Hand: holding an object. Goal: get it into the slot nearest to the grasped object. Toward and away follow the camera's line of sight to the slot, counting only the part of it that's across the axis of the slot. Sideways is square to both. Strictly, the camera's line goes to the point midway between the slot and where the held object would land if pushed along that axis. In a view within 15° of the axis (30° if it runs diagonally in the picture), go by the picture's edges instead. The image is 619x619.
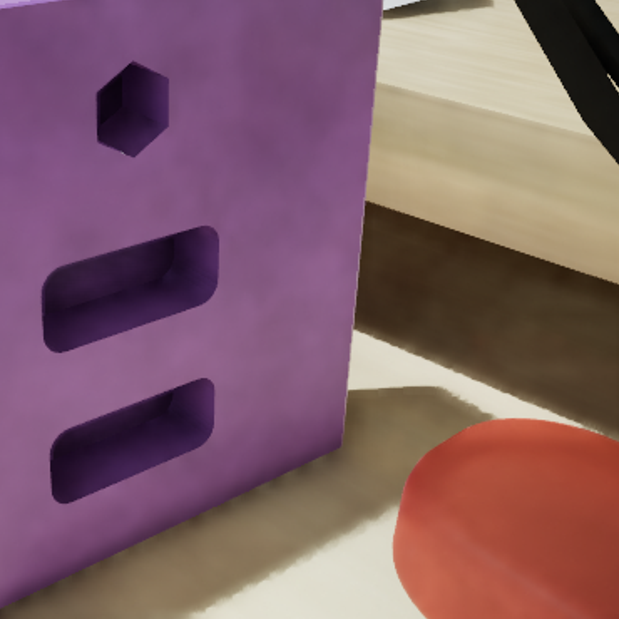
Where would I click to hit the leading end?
(432, 474)

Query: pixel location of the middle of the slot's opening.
(135, 286)

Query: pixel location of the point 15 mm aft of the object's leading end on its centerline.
(530, 531)

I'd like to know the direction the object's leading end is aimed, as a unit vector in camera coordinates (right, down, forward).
[-0.69, -0.38, 0.61]

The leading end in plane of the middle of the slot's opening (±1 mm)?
no

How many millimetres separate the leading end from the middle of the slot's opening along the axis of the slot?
69.5 mm

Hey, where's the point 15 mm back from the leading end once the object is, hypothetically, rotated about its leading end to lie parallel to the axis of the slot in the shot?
(523, 532)

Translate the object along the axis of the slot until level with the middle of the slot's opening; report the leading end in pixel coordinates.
(137, 286)

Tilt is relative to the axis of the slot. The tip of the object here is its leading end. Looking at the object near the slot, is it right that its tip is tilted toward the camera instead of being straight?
Yes

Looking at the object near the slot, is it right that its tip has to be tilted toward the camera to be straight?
No

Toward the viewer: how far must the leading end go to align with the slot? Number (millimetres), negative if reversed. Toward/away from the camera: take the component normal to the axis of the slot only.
0.4

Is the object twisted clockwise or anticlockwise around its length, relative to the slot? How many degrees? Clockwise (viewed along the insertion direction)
1 degree clockwise
